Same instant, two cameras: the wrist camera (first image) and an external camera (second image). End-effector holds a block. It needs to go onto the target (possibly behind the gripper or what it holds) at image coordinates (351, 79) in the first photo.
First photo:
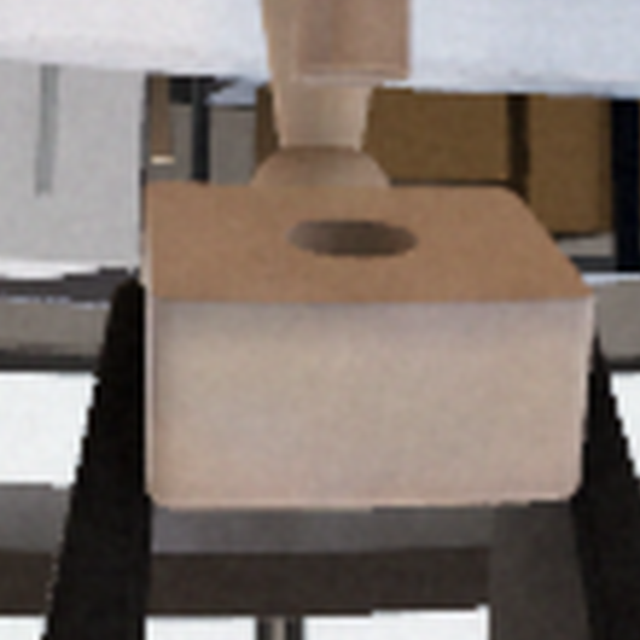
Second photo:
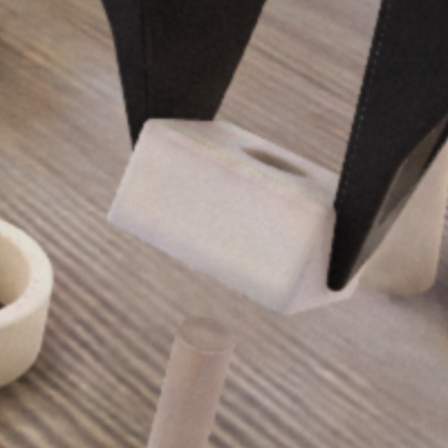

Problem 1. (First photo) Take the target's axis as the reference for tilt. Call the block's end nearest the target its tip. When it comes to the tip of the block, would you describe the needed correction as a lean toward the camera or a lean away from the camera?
Away

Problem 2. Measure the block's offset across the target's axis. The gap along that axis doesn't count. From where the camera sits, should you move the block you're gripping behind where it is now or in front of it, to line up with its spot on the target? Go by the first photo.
In front

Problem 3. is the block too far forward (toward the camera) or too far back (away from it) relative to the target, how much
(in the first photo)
too far back, 3.2 mm

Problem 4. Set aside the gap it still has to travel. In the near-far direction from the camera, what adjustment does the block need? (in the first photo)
Move it nearer the camera.

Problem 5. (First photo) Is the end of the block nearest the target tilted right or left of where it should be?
right

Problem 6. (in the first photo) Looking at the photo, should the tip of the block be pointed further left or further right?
It should be pointed further left.
